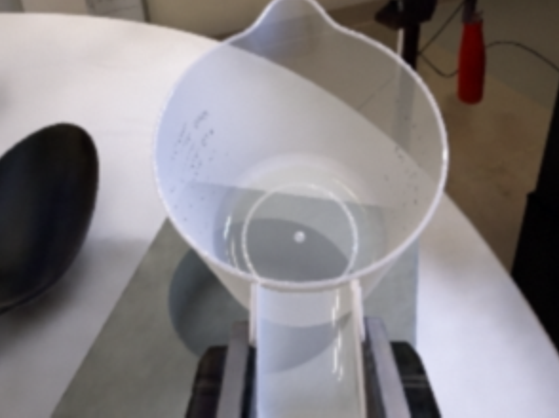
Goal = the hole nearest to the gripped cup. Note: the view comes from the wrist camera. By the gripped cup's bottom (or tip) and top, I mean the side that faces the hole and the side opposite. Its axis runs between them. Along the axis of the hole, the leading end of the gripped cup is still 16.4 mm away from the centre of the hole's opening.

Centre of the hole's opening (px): (262, 284)
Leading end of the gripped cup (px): (299, 237)
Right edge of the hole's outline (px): (354, 278)
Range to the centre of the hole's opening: 24.1 cm
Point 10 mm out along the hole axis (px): (260, 266)
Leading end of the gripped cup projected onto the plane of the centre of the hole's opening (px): (300, 267)

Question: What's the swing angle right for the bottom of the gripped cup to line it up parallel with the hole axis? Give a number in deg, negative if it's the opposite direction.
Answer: -1

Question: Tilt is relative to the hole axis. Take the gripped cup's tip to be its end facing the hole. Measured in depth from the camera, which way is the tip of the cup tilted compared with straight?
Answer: Away from the camera

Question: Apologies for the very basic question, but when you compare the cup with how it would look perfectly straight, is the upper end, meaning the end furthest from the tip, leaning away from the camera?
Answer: No

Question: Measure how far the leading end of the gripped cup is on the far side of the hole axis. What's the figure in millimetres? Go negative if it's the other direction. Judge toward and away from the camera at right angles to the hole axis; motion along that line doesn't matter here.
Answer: 7.5
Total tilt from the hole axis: 26 deg
